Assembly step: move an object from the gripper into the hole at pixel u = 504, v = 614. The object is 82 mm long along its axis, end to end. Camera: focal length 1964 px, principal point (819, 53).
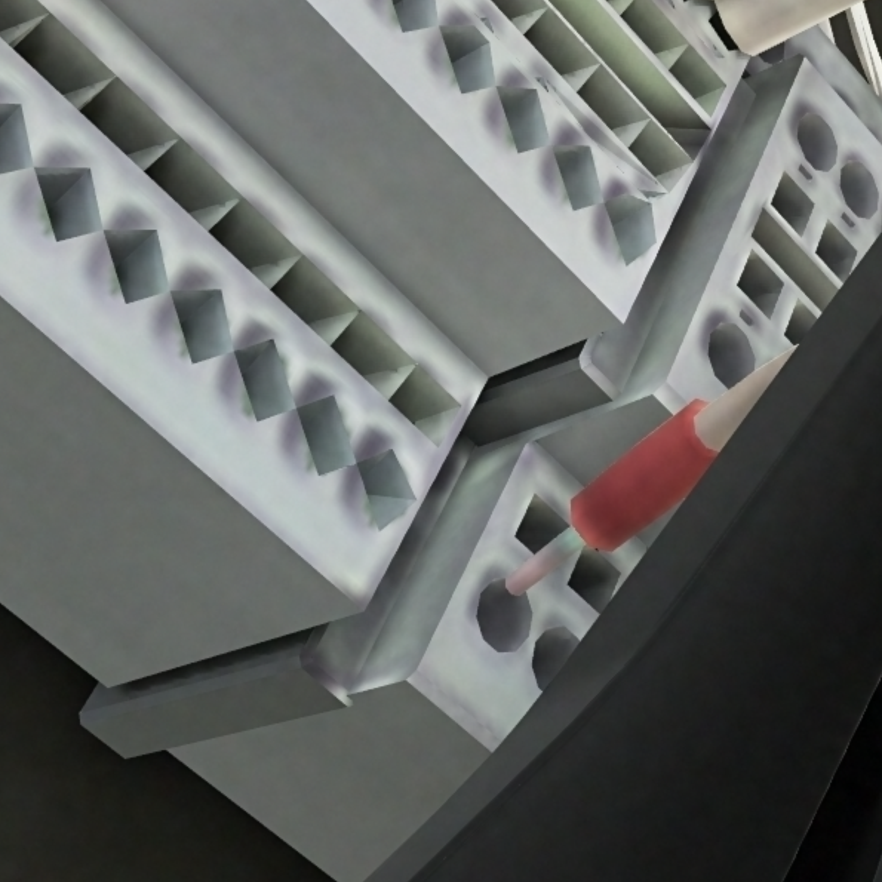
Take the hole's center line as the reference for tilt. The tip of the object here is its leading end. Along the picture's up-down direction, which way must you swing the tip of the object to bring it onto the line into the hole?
Upward

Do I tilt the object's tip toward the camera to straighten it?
Yes.

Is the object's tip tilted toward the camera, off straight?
No.

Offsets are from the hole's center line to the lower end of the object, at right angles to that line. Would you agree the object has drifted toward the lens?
Yes

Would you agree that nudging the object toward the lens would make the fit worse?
Yes
